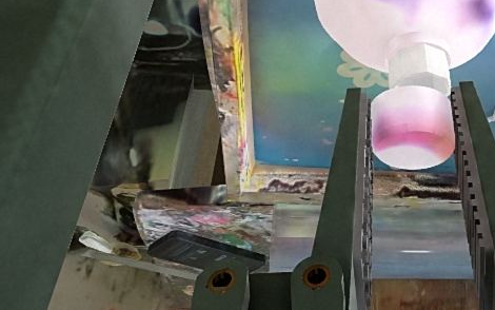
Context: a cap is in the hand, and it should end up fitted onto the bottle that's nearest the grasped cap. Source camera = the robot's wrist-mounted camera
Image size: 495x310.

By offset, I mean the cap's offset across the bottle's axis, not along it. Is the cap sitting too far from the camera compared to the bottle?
No

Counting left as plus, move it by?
-3.8 mm
